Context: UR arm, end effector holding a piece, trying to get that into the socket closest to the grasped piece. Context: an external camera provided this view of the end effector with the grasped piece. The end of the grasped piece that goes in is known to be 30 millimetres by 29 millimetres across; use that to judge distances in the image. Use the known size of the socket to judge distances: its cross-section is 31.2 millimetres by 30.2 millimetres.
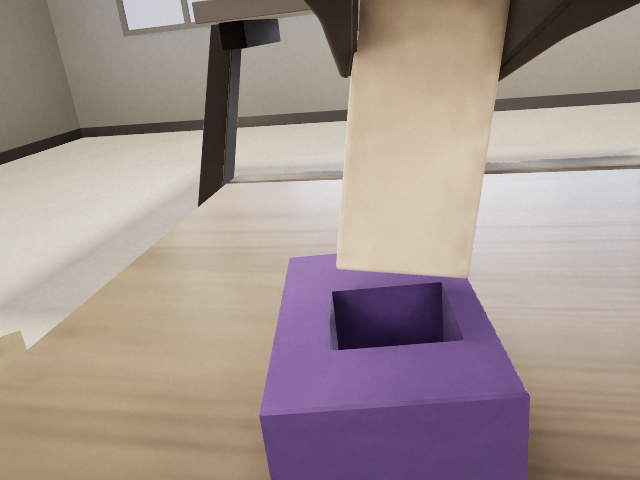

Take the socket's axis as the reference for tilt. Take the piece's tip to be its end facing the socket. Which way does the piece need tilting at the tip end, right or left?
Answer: Right

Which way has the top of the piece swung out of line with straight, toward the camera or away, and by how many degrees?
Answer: Away from the camera, 8°

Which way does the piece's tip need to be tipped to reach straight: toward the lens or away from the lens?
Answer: Away from the lens, by 8°.

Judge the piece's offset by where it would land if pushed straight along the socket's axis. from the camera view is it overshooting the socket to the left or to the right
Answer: to the right

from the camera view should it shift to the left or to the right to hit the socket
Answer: to the left

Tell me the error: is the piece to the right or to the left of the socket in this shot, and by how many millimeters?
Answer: To the right, 2.3 millimeters
